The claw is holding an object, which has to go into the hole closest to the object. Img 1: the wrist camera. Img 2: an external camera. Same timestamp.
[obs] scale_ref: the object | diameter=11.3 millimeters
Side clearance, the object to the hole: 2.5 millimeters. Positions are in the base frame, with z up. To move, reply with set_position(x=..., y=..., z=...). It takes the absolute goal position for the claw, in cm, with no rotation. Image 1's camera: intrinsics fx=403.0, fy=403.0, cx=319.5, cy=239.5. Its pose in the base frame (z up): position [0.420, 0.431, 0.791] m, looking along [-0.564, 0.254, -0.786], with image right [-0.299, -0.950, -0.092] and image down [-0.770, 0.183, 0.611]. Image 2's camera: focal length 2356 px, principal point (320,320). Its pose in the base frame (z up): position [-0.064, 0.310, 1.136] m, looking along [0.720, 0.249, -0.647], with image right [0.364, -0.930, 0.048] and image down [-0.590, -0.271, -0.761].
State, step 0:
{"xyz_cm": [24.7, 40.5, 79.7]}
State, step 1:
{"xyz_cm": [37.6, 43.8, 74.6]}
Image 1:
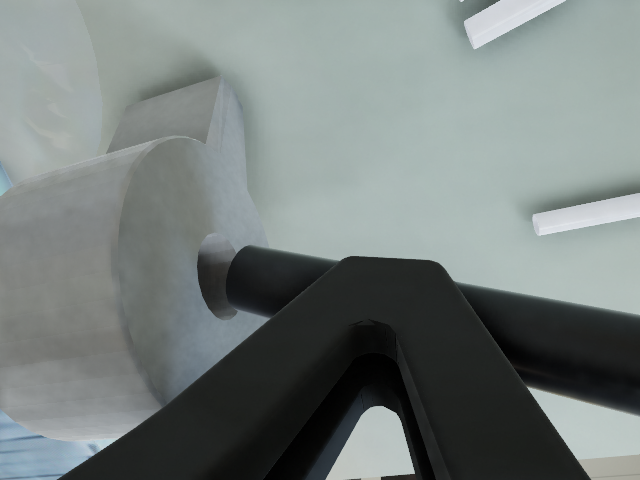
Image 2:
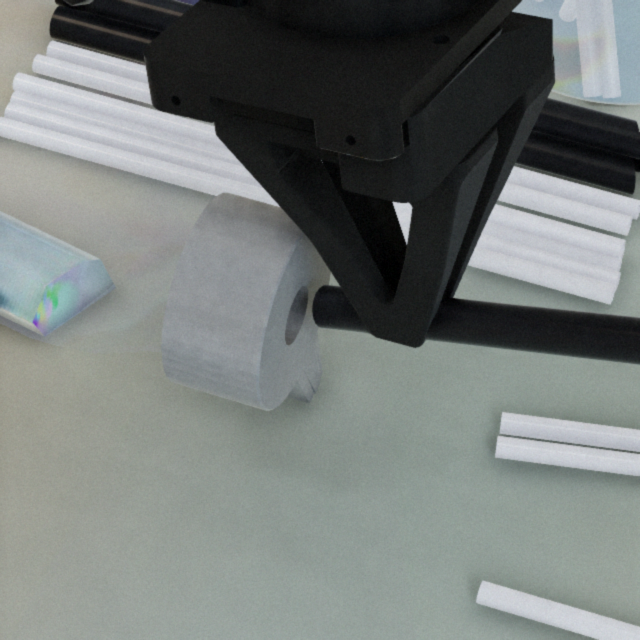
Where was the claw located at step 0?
[24.7, 40.5, 79.7]
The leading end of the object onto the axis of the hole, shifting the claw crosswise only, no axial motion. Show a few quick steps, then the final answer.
Now at [37.6, 43.8, 74.6]
Move by [-0.2, 0.0, -0.4]
x: 37.6 - 0.2 = 37.4
y: 43.8 + 0.0 = 43.8
z: 74.6 - 0.4 = 74.2
So: set_position(x=37.4, y=43.8, z=74.2)
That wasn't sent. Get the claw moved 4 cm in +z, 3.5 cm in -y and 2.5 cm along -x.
set_position(x=35.1, y=40.3, z=78.6)
